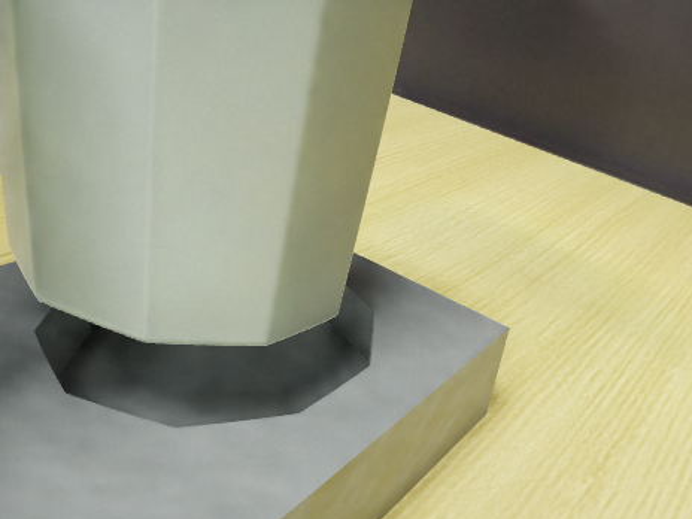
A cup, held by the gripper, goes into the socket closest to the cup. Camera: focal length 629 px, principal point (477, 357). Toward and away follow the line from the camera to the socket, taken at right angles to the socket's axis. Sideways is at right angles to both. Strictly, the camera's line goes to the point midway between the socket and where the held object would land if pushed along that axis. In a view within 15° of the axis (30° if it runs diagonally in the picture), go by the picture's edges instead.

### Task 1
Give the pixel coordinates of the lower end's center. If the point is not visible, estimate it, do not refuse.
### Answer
(196, 263)
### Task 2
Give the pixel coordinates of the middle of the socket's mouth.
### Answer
(222, 320)
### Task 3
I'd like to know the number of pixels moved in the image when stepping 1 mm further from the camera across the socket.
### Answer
2.0
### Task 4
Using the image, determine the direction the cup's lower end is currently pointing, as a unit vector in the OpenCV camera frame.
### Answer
[-0.30, 0.81, 0.51]
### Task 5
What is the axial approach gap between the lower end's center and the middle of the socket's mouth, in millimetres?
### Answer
13.3 mm
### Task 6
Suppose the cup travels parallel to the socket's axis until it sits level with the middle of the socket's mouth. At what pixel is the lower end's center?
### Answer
(199, 305)
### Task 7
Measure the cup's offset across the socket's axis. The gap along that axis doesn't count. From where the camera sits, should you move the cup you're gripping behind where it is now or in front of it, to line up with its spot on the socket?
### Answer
In front
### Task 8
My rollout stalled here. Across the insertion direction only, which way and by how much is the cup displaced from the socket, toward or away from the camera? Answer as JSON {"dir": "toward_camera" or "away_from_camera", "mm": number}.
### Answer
{"dir": "away_from_camera", "mm": 8.0}
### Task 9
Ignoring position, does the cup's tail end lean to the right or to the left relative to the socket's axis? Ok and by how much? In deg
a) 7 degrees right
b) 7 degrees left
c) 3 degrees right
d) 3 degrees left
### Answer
a
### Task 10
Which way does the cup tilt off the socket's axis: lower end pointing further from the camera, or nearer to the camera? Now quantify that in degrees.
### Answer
Nearer, 1 degree
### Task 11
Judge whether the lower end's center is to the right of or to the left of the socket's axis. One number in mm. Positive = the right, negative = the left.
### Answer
-5.6
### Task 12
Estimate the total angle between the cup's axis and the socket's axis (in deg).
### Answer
7 degrees
